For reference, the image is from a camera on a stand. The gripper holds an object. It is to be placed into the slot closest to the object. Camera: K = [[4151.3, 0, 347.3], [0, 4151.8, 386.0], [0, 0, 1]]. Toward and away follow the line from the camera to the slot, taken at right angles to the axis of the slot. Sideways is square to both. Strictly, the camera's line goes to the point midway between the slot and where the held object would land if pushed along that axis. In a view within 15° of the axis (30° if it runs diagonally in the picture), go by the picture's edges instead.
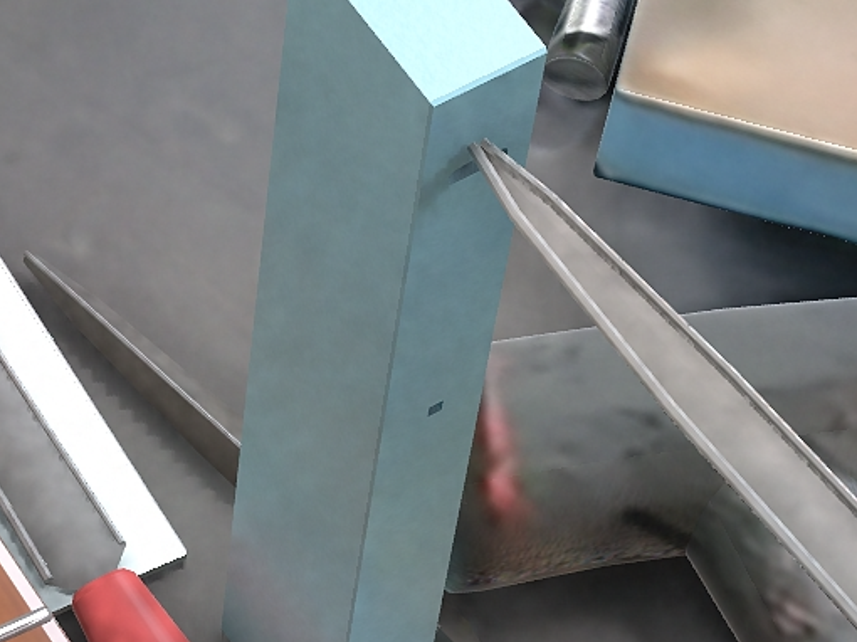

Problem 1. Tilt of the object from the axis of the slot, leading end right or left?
left
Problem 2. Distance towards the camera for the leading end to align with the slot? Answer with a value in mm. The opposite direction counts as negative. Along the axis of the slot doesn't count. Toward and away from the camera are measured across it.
-5.3
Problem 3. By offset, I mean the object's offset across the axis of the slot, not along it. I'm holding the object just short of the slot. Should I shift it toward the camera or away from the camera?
I should shift it away from the camera.
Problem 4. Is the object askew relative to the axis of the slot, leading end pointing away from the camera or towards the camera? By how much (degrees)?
away, 5.2 deg
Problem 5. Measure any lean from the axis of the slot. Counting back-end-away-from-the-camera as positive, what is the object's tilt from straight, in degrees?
-5.2 degrees
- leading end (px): (476, 144)
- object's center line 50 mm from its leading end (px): (739, 430)
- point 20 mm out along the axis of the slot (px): (576, 286)
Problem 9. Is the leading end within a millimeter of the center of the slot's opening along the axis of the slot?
yes
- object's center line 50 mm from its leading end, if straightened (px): (729, 460)
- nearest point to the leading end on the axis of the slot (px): (480, 167)
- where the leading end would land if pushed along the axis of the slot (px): (474, 141)
